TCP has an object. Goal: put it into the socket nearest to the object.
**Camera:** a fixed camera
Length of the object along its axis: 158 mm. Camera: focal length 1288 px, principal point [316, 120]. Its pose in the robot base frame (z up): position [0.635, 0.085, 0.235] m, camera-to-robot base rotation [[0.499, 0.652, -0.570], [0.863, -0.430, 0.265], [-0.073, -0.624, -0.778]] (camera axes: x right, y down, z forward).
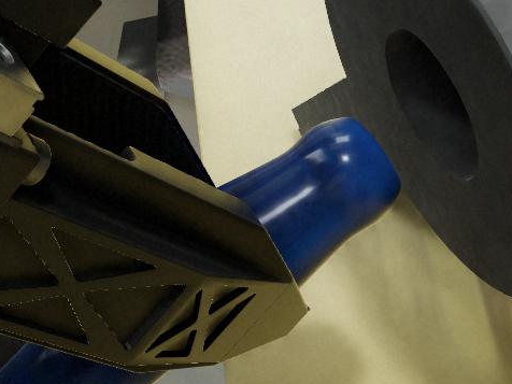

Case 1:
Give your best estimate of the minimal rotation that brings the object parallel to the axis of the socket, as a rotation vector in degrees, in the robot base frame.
[-12, 0, -3]
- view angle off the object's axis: 81 degrees
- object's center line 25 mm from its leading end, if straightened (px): [243, 219]

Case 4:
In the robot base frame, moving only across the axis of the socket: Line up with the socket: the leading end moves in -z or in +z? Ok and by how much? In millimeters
4 mm +z
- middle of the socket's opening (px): [430, 105]

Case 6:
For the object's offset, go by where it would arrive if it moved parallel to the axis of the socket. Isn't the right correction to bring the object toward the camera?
Yes

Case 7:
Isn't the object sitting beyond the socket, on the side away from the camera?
Yes

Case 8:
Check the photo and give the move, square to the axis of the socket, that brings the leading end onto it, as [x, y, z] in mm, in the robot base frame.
[-0.6, 0.0, 3.9]
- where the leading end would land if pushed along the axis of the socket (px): [432, 122]

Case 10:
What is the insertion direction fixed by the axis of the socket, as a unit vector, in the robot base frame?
[0.00, 1.00, 0.00]
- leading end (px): [377, 150]

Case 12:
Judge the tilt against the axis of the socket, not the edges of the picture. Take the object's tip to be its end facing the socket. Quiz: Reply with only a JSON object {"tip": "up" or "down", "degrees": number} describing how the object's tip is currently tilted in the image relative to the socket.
{"tip": "up", "degrees": 9}

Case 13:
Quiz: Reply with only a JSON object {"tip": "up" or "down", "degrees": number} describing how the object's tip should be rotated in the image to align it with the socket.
{"tip": "down", "degrees": 9}

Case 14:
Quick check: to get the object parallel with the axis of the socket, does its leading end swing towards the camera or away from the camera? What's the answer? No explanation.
away

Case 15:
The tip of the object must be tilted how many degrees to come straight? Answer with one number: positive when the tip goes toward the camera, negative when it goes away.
-8°
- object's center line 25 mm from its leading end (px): [253, 241]
